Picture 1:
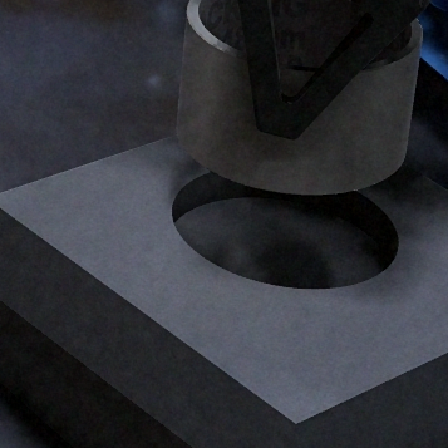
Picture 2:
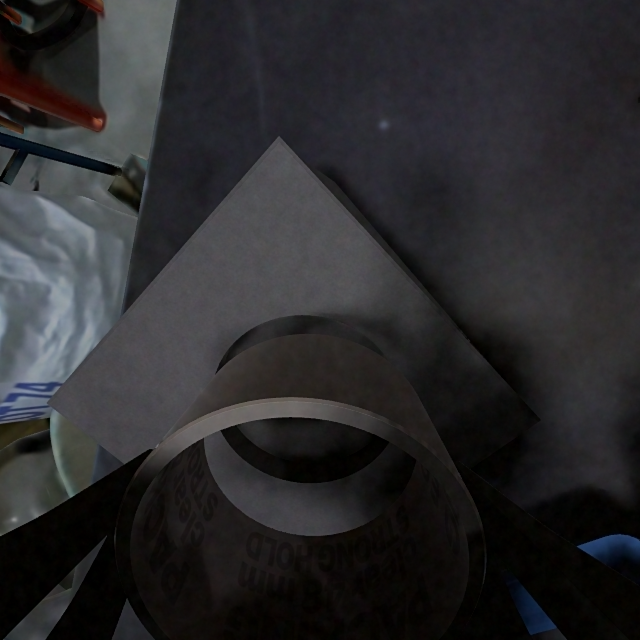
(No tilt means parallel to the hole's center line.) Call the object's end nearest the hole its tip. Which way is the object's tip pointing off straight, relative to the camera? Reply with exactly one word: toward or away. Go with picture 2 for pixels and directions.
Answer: away

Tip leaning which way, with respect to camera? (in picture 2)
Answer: Away from the camera.

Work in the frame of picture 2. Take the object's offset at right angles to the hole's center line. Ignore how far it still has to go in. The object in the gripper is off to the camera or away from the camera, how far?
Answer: To the camera, 4.1 mm.

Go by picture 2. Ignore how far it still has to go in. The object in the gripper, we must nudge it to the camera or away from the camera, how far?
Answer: Away from the camera, 4.1 mm.

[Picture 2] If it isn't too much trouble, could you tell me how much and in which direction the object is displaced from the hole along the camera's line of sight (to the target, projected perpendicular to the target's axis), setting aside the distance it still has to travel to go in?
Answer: 4.1 mm toward the camera

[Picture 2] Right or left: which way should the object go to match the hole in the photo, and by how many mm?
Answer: Left, 4.3 mm

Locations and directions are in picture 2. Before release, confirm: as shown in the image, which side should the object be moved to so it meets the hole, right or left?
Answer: Left

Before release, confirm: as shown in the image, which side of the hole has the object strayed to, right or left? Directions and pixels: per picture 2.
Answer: Right
